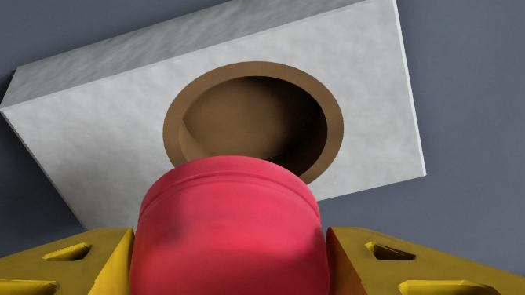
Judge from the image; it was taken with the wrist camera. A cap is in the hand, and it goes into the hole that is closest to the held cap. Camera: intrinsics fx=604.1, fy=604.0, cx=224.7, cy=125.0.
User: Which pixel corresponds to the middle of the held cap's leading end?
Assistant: (229,220)

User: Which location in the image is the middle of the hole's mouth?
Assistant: (253,137)

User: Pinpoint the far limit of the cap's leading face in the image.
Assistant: (233,275)

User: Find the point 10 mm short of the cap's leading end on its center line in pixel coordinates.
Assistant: (229,267)

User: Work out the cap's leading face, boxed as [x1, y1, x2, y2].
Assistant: [139, 154, 319, 275]

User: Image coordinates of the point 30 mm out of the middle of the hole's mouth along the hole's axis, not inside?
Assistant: (261,245)

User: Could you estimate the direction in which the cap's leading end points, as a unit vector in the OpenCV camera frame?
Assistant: [0.01, -0.63, 0.78]

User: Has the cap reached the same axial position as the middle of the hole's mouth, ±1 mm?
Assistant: No

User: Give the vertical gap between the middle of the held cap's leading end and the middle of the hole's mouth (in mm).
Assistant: 29 mm

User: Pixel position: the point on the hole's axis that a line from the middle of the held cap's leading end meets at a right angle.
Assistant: (260,242)

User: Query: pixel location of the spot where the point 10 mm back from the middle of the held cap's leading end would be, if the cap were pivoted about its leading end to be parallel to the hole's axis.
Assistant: (230,267)

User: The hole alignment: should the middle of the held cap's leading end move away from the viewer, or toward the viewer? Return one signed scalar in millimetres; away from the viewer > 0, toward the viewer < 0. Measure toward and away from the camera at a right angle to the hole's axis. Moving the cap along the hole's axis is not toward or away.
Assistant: 6

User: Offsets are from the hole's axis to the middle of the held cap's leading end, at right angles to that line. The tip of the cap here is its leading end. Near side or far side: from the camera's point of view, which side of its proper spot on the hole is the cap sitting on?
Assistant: Near side

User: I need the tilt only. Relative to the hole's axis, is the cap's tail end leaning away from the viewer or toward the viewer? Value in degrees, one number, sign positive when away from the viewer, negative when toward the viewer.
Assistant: 0

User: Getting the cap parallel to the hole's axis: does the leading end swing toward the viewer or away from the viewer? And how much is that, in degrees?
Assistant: 0 degrees

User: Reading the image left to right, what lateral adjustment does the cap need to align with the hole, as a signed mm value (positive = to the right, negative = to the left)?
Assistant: +5 mm

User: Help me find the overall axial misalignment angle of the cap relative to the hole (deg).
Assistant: 1 degree
